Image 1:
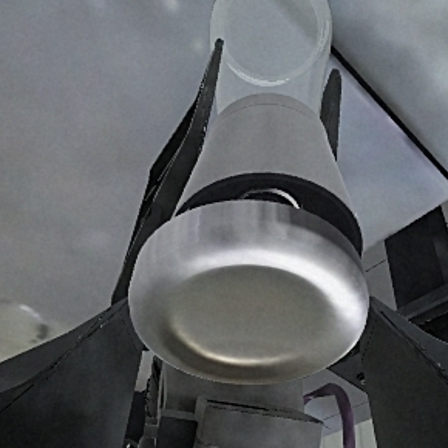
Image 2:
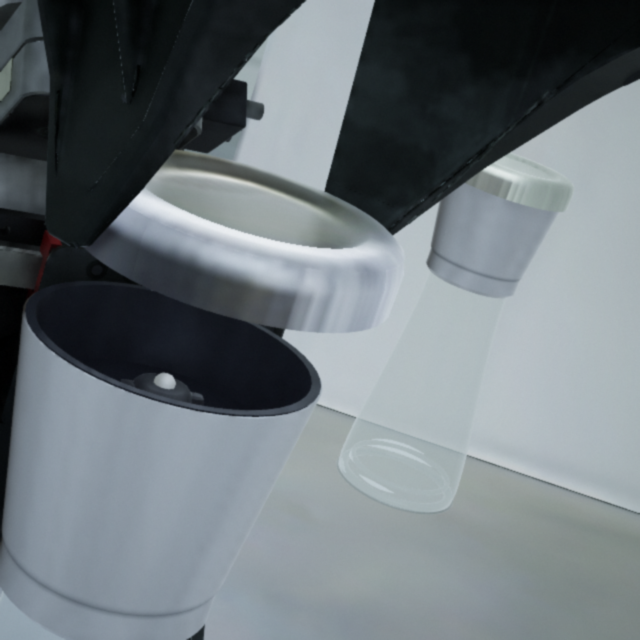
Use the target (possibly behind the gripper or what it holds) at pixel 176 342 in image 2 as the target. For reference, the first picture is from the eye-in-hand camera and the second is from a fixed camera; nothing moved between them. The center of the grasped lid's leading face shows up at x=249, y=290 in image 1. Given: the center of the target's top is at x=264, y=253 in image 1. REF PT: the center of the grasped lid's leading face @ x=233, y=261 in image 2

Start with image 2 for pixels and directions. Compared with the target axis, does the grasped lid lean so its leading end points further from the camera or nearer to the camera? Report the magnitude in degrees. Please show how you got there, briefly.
If it were straight, the grasped lid would be seen about 74° from end-on
It's seen about 73° from end-on
Its back end leans 74 - 73 = 1° nearer to the camera, so its leading end points further from the camera
Answer: 1° further
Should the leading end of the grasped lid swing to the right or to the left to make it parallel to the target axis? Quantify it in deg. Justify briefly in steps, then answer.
Leading end at x=233, y=261
10 mm back along its center line: x=247, y=214
If it were straight, that would be at x=248, y=214
The difference has a component of 0.7 px to the left
At about 5.17 px/mm, that's 0.7 / 5.17 = 0.1 mm
Its back end leans asin(0.1 / 10) = 1° that way, so its leading end points to the right
Answer: 1° left
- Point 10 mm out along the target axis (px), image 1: x=263, y=276
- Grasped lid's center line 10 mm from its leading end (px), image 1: x=248, y=318
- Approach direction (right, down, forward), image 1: [0.04, -0.76, 0.65]
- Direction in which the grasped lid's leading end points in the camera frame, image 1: [0.02, -0.76, 0.65]
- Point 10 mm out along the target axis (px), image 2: x=190, y=297
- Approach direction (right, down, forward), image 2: [-0.30, 0.90, 0.30]
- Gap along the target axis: 20.1 mm
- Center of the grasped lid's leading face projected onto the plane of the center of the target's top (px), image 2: x=205, y=353
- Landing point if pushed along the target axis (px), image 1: x=251, y=242
